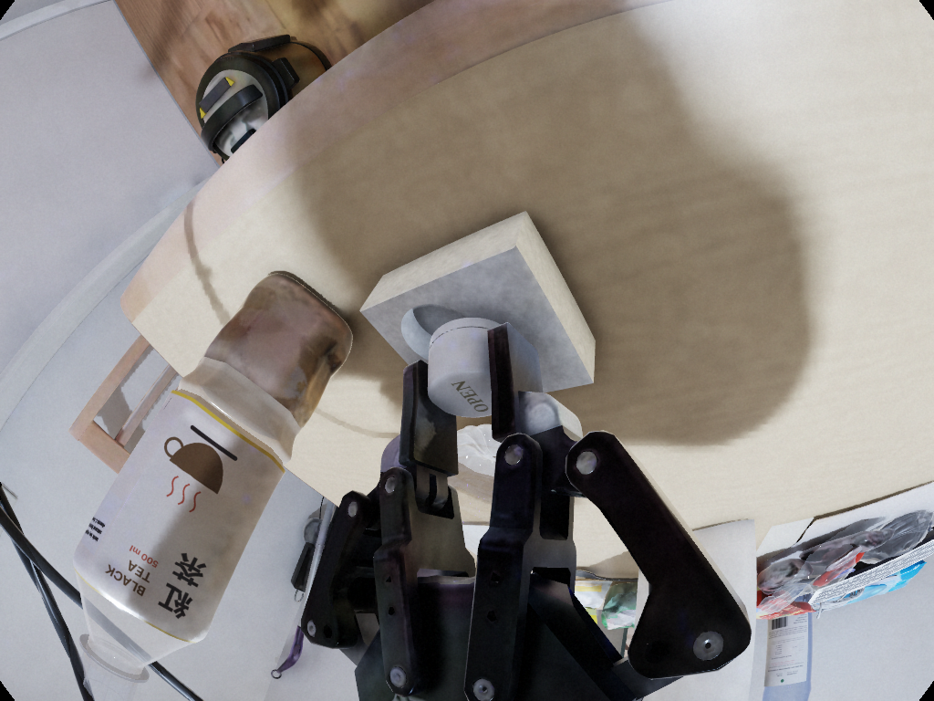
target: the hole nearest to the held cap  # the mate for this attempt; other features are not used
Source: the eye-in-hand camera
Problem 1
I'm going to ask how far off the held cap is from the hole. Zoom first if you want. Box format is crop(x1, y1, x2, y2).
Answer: crop(330, 220, 610, 500)
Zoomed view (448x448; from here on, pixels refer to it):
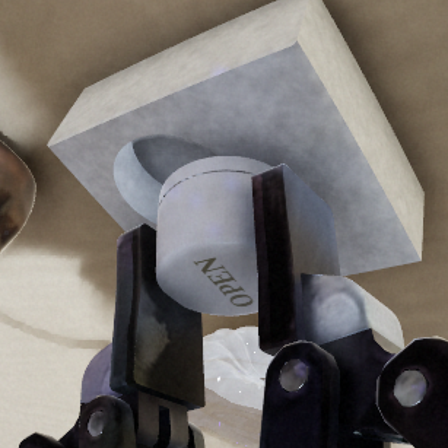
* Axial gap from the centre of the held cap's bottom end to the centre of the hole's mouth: 4.0 mm

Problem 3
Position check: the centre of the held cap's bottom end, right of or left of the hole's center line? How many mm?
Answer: Right, 12.5 mm
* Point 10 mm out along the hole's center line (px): (163, 217)
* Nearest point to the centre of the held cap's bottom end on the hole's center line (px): (170, 199)
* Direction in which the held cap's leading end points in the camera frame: [0.03, -0.79, 0.62]
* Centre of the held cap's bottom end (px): (227, 202)
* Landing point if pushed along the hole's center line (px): (232, 190)
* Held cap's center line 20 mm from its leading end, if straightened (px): (204, 271)
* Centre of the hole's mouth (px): (175, 187)

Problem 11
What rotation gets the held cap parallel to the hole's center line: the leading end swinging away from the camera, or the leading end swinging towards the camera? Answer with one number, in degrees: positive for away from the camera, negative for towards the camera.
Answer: 1.3

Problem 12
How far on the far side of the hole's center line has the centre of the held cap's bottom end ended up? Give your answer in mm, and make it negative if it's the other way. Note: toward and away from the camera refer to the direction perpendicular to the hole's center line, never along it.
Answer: -5.8

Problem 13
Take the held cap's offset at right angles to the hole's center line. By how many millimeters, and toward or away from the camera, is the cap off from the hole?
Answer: 5.8 mm toward the camera.

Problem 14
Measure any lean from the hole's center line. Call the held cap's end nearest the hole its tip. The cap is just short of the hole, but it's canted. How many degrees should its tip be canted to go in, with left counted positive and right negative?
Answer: -13.7°

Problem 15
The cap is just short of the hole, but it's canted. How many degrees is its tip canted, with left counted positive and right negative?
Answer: +13.7°
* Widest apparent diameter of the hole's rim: 133 px
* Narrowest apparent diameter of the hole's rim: 90 px
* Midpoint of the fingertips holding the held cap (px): (223, 219)
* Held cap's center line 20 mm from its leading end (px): (226, 278)
